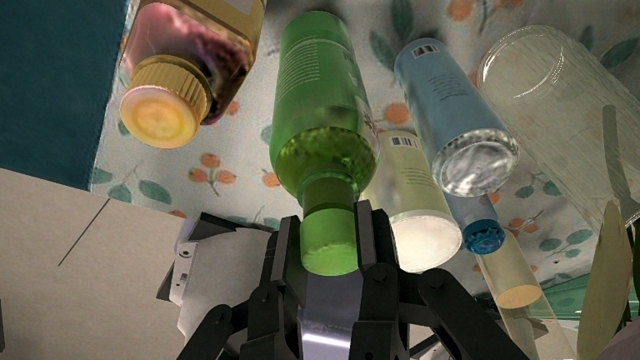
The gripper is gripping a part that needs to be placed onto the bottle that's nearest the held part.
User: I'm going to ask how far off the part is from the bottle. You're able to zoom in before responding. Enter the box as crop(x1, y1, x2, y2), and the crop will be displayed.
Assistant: crop(270, 170, 380, 280)
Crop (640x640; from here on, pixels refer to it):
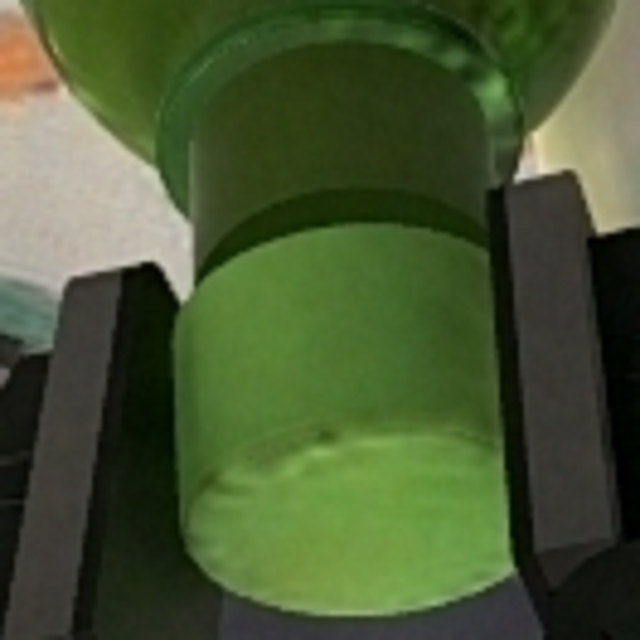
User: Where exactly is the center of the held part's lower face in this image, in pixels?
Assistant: (354, 333)
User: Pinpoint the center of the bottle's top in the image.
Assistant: (352, 299)
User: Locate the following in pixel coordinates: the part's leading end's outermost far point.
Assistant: (362, 430)
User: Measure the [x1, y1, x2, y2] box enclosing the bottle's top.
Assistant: [194, 188, 511, 400]
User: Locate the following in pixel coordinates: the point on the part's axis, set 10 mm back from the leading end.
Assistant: (364, 440)
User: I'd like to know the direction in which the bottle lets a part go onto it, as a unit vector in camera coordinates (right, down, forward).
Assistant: [-0.04, -0.67, 0.74]
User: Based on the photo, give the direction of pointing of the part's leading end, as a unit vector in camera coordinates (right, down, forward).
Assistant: [-0.05, -0.75, 0.66]
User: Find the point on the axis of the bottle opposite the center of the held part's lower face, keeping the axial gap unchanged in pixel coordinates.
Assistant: (355, 333)
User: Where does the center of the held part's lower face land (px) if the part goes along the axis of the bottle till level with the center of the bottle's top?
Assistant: (352, 298)
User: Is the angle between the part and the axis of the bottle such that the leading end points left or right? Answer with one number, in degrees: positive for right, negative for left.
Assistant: 0
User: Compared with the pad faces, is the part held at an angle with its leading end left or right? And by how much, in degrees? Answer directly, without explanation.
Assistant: Left, 2°
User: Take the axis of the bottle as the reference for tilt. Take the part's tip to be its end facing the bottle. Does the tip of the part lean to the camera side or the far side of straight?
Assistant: It leans to the camera side, by 6°.
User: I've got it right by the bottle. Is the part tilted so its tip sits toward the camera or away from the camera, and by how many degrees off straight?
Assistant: Tip toward the camera, 6°
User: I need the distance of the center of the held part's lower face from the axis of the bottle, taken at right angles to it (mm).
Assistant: 0.1 mm
